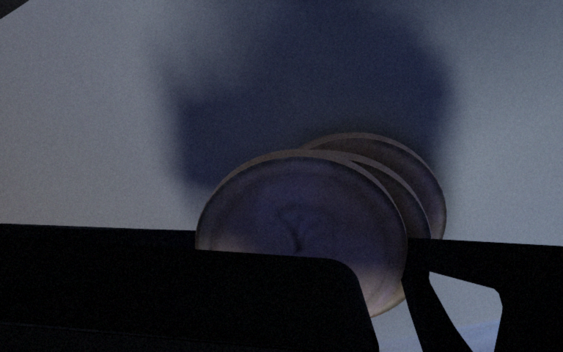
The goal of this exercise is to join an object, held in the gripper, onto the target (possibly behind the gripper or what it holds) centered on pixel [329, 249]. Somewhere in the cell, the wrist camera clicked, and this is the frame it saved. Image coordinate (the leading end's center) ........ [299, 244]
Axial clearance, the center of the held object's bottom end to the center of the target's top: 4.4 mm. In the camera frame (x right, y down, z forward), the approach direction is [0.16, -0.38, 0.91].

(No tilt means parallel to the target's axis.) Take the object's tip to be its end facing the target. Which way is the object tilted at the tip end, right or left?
Left

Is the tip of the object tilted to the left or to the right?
The tip is tilted to the left.

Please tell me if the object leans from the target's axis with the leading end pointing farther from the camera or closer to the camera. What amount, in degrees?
Farther, 2°

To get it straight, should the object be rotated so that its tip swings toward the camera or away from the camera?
Toward the camera

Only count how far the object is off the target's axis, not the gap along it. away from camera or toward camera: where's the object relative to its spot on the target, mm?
toward camera, 3 mm

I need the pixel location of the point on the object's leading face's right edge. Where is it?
[400, 253]

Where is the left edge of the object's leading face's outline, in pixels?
[200, 235]

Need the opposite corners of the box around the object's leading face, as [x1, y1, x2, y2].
[201, 148, 402, 322]

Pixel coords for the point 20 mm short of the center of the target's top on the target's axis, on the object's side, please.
[327, 281]

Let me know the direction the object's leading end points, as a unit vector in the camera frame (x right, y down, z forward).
[0.07, -0.36, 0.93]

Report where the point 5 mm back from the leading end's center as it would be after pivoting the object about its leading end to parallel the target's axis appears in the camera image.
[298, 251]

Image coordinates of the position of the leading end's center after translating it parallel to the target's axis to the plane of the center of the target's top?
[300, 238]
